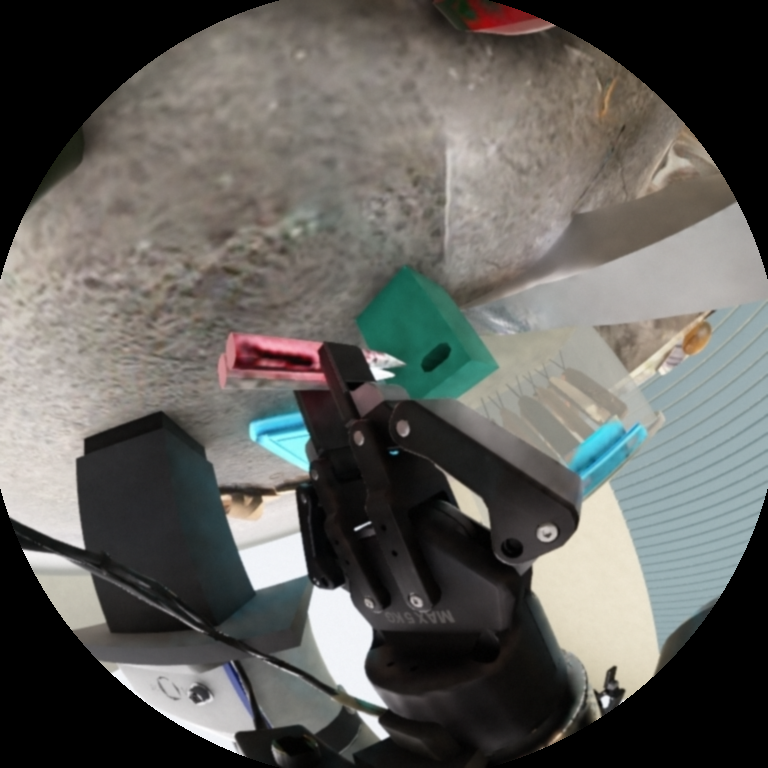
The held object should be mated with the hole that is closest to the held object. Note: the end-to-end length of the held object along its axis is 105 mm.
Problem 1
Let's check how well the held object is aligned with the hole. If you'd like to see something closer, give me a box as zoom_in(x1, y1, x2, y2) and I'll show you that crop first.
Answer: zoom_in(290, 250, 500, 460)
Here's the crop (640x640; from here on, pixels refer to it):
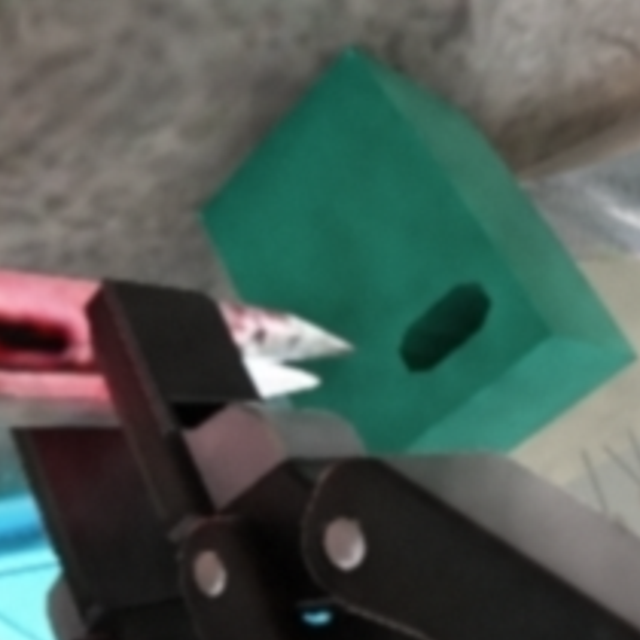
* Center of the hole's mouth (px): (443, 327)
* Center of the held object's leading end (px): (336, 366)
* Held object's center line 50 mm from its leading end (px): (144, 350)
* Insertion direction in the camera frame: [0.66, 0.02, 0.75]
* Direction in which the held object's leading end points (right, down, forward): [0.65, 0.01, 0.76]
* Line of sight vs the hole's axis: 31.0°
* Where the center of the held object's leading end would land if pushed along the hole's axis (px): (346, 367)

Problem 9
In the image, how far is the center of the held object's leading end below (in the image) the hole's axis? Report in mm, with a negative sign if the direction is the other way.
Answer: 10

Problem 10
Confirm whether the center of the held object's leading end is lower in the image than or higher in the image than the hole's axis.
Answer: Lower

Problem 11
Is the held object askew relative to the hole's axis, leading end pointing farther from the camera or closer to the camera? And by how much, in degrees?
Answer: Farther, 0.4°

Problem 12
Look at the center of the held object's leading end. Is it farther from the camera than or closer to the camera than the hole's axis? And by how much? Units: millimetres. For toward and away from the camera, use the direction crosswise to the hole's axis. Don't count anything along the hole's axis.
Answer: Farther, 22 mm

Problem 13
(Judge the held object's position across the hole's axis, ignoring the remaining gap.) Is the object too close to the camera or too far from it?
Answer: Too far
